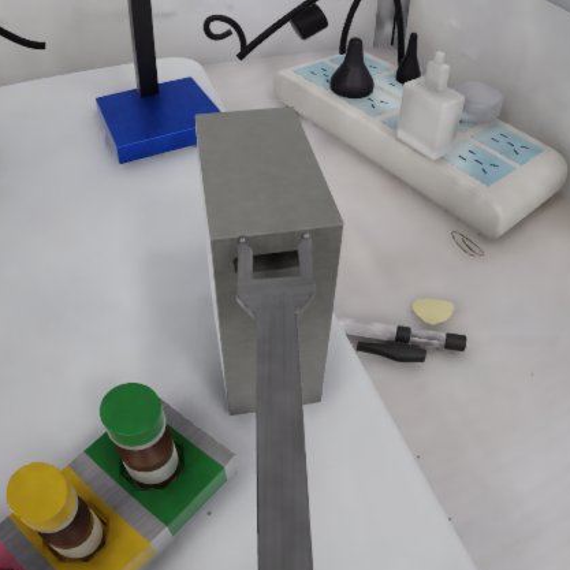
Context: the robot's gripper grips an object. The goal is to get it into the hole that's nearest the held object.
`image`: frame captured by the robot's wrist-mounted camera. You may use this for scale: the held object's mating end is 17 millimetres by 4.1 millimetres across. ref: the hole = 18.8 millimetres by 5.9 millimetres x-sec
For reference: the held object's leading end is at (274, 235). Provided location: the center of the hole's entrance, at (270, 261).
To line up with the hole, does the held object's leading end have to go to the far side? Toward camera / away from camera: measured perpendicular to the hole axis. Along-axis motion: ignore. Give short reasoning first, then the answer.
Leading end at (274, 235), hole at (270, 261)
Gap along the axis ≈ 2.4 mm
Pushed straight in, it lands at (272, 228)
Its miss has a component of 31.5 px to the near side
Scale that way ≈ 3.02 px/mm
Offset = 31.5 / 3.02 = 10.4 mm
=> yes
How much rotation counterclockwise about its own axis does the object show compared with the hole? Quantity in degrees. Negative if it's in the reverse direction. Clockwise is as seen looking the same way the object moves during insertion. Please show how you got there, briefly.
Across its leading end, its midline runs from (237, 238) to (311, 233)
Matched to the hole, that would run from (237, 235) to (311, 235)
So it's rolled about 5° counterclockwise
=> +5
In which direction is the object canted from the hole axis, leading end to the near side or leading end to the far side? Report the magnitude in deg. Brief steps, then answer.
If it were straight, the object would be seen about 43° from end-on
It's seen about 42° from end-on
Its rear end leans 43 - 42 = 1° to the near side, so its leading end points to the far side
=> far side, 1°
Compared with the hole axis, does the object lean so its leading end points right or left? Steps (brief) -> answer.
Leading end at (274, 235)
50 mm back along its center line: (280, 435)
If it were straight, that would be at (328, 429)
The difference has a component of 47.8 px left
At about 6.0 px/mm, that's 47.8 / 6.0 = 8.0 mm
Its rear end leans asin(8.0 / 50) = 9° that way, so its leading end points right
=> right
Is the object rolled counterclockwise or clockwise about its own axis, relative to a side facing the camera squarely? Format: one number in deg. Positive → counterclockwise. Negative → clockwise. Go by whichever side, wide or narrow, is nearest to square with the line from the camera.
+3
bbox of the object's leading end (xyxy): [236, 227, 311, 244]
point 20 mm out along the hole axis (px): (286, 324)
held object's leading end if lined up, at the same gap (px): (272, 268)
